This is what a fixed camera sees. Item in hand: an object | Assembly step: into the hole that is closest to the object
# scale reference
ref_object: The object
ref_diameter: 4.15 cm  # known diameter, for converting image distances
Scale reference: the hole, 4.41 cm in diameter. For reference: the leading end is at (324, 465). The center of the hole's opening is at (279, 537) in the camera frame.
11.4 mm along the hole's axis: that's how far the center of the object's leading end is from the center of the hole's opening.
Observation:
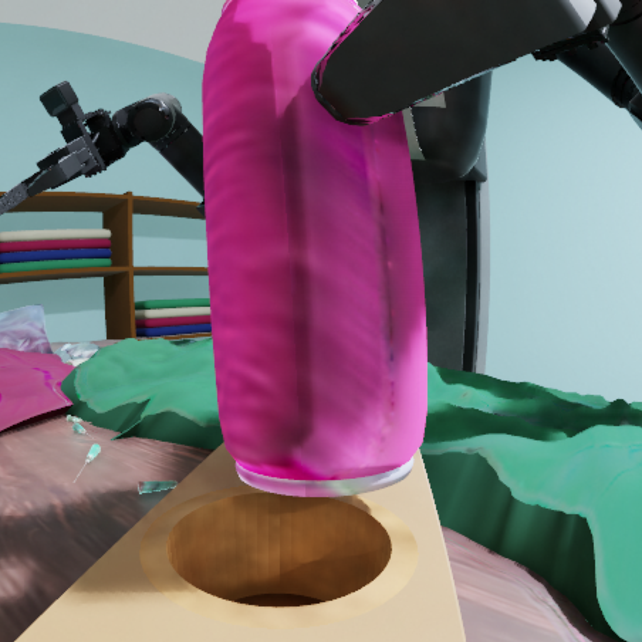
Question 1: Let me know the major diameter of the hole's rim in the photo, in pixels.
225

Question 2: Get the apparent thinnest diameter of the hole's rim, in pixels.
115

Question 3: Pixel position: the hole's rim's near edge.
(270, 607)

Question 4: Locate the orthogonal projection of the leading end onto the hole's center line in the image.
(279, 483)

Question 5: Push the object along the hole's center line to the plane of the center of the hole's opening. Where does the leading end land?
(322, 514)

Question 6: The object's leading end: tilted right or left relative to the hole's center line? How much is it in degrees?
3 degrees right

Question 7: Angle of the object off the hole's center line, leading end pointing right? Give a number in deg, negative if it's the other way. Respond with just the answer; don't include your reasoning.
3

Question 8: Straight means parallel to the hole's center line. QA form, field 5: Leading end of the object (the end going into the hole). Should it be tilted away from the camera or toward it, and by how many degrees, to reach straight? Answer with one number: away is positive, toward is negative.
3°

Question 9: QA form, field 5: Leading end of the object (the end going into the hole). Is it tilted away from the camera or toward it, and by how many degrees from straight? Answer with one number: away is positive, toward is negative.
-3°

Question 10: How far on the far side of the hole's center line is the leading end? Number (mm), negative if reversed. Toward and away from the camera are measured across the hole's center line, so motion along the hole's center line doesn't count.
10

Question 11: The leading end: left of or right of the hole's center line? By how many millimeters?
9 mm right

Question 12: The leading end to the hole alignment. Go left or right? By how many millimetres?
9 mm left
